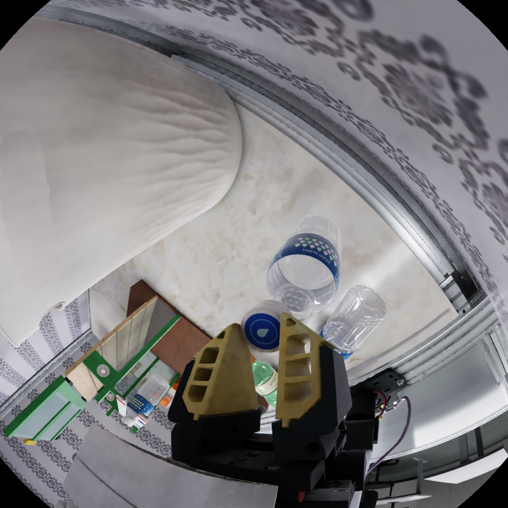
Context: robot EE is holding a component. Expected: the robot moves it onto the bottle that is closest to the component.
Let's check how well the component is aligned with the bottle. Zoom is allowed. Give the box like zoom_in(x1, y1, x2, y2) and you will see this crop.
zoom_in(220, 280, 330, 390)
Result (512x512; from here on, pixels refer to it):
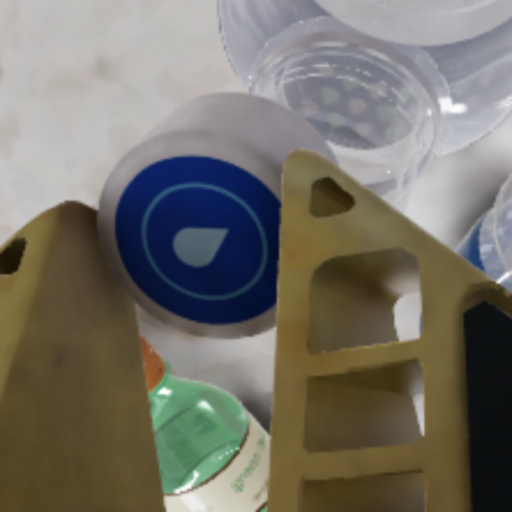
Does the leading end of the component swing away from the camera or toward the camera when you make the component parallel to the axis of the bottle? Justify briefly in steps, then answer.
If it were straight, the component would be seen about 45° from end-on
It's seen about 30° from end-on
Its tail end leans 45 - 30 = 15° toward the camera, so its leading end points away from the camera
Final answer: toward
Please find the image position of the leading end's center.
x=238, y=195
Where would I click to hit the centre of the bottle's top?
x=320, y=182
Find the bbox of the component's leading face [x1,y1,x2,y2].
[135, 91, 347, 292]
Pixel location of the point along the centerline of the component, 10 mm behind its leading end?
x=216, y=225
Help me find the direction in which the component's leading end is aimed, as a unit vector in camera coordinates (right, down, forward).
[0.36, -0.13, 0.92]
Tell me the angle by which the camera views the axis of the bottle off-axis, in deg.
43 deg
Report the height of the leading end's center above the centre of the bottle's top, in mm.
8.0 mm
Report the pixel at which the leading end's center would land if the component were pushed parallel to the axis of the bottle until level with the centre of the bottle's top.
x=255, y=160
